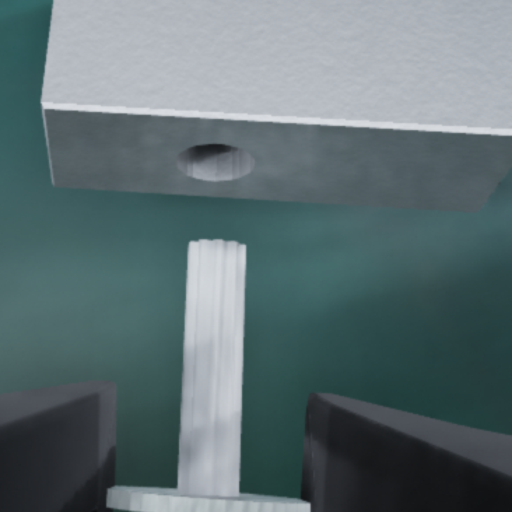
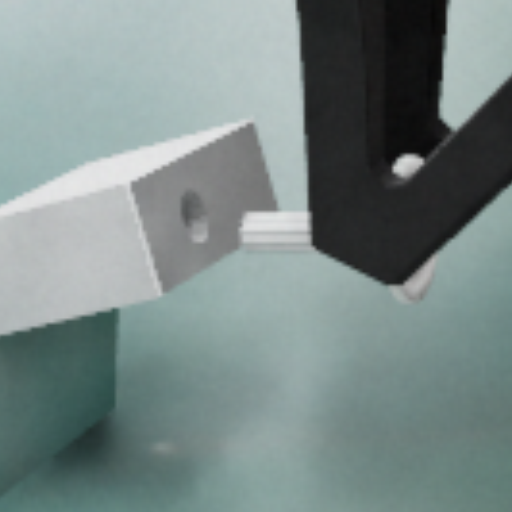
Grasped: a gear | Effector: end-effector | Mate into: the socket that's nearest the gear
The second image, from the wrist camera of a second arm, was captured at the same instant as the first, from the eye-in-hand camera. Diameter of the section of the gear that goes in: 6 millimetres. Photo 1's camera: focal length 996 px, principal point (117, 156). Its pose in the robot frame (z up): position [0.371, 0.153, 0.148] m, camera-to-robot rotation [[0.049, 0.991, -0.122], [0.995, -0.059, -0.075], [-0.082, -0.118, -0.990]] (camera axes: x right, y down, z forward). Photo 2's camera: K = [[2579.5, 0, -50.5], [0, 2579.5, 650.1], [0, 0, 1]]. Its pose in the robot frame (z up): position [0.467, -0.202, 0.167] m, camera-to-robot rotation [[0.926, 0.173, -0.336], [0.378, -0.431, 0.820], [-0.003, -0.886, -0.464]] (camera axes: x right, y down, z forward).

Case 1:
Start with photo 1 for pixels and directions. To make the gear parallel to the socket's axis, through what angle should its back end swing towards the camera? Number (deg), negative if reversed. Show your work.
If it were straight, the gear would be seen about 67° from end-on
It's seen about 78° from end-on
Its back end leans 78 - 67 = 11° farther from the camera, so its leading end points closer to the camera
Answer: 11
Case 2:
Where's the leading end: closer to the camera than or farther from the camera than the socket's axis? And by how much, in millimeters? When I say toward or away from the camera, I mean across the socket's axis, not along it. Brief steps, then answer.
Photo 1: leading end at (217, 245), socket at (215, 163)
Photo 2: leading end at (248, 233), socket at (194, 216)
Let g be the gap along the axis, d the offset away from photo 1's camera, and s the offset to the right in photo 1
s ≈ 0.4 mm
In photo 1 it looks 8.5 mm out along the axis: 0.88 g + 0.47 d = 8.5
In photo 2 it looks 4.3 mm across the axis (down is positive): 0.98 d - 0.19 s = 4.3
Solving: g = 7.3 mm, d = 4.5 mm
Answer: Farther, 4.5 mm
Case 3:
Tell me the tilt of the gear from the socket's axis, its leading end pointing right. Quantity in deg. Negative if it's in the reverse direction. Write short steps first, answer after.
Leading end at (217, 245)
20 mm back along its center line: (209, 446)
If it were straight, that would be at (212, 441)
The difference has a component of 2.6 px left
At about 10.5 px/mm, that's 2.6 / 10.5 = 0.2 mm
Its back end leans asin(0.2 / 20) = 1° that way, so its leading end points right
Answer: 1
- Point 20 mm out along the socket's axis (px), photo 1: (210, 352)
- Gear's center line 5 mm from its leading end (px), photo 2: (279, 232)
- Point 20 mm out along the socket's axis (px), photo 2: (315, 185)
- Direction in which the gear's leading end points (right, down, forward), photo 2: [-0.87, -0.06, 0.49]
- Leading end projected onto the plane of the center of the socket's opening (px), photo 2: (205, 243)
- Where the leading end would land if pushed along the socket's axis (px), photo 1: (218, 183)
